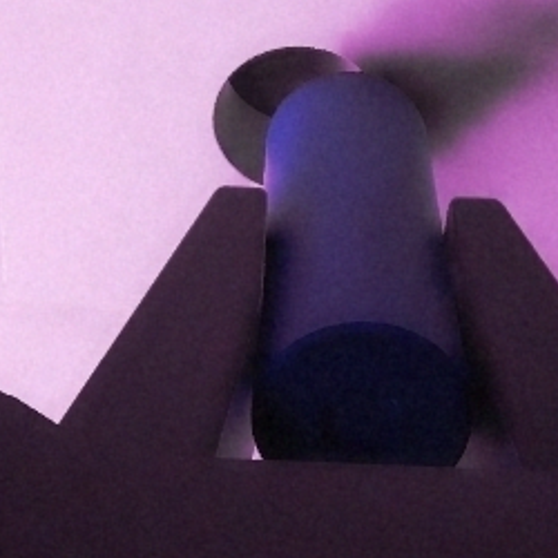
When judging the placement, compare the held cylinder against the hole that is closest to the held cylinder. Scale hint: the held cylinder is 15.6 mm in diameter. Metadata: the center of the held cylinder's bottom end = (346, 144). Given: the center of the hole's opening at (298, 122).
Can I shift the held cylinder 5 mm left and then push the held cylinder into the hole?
Not yet. Tilt the held cylinder's rear end 9 degrees farther from the camera, pivoting on its leading end. Then make that move, and guide it straight in.
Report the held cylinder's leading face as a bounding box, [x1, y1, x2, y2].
[266, 69, 426, 217]
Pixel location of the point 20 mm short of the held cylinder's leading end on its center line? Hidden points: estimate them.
(351, 237)
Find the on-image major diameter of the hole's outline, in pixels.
169
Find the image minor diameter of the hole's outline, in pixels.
143
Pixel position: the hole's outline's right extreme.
(384, 122)
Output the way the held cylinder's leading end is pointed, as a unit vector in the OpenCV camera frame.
[0.00, -0.39, 0.92]
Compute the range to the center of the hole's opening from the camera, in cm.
16.6 cm
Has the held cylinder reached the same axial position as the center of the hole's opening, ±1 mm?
No
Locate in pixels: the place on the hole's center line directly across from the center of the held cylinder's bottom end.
(298, 146)
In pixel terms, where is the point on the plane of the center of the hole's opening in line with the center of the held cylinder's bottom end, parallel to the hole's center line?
(346, 120)
